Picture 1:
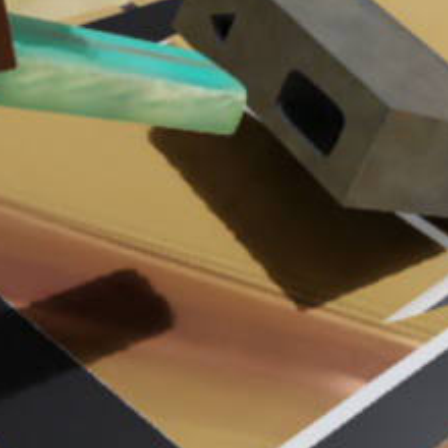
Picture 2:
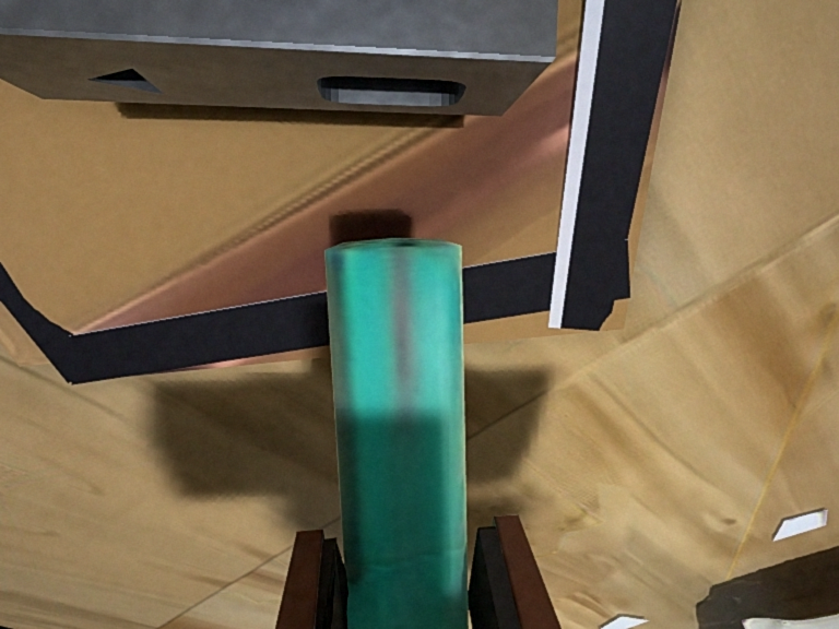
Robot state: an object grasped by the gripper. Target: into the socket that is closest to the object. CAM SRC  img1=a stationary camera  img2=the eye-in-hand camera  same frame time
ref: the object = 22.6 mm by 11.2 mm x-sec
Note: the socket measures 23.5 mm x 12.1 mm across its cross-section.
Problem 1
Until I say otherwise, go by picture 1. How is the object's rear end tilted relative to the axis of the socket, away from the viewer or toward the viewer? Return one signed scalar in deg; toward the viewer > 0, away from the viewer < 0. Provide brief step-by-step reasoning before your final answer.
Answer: Leading end at (216, 93)
30 mm back along its center line: (65, 67)
If it were straight, that would be at (63, 61)
The difference has a component of 2.3 px toward the viewer
At about 2.95 px/mm, that's 2.3 / 2.95 = 0.8 mm
Its rear end leans asin(0.8 / 30) = 2° that way, so its leading end points away from the viewer
Answer: 2
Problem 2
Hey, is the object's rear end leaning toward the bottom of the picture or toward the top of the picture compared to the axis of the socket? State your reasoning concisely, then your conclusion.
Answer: Leading end at (216, 93)
30 mm back along its center line: (65, 67)
If it were straight, that would be at (63, 61)
The difference has a component of 5.6 px toward the bottom of the picture
At about 5.82 px/mm, that's 5.6 / 5.82 = 1.0 mm
Its rear end leans asin(1.0 / 30) = 2° that way, so its leading end points toward the top of the picture
Answer: Down
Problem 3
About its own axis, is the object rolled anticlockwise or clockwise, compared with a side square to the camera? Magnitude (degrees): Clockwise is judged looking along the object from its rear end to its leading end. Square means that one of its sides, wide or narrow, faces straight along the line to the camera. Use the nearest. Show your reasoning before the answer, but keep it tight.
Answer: Across its leading end, its midline runs from (208, 117) to (225, 68)
Square to the camera, that would run from (213, 119) to (220, 66)
So it's rolled about 18° clockwise
Answer: 18° clockwise
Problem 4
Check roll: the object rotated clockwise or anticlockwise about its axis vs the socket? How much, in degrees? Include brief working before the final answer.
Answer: Across its leading end, its midline runs from (208, 117) to (225, 68)
Matched to the socket, that would run from (207, 115) to (226, 69)
So it's rolled about 6° anticlockwise
Answer: 6° anticlockwise
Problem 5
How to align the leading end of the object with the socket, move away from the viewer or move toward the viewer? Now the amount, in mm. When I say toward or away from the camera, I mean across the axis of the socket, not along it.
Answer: 0.3 mm away
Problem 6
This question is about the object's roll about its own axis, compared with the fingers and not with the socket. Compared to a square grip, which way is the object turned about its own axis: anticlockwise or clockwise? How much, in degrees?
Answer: 5° anticlockwise
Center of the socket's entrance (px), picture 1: (308, 112)
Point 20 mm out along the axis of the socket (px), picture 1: (230, 96)
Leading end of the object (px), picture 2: (393, 238)
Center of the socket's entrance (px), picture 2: (391, 92)
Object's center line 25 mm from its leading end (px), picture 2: (399, 381)
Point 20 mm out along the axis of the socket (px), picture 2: (392, 217)
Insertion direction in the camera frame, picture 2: [0.00, -0.99, -0.12]
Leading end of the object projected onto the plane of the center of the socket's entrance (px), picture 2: (393, 91)
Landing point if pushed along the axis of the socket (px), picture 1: (310, 112)
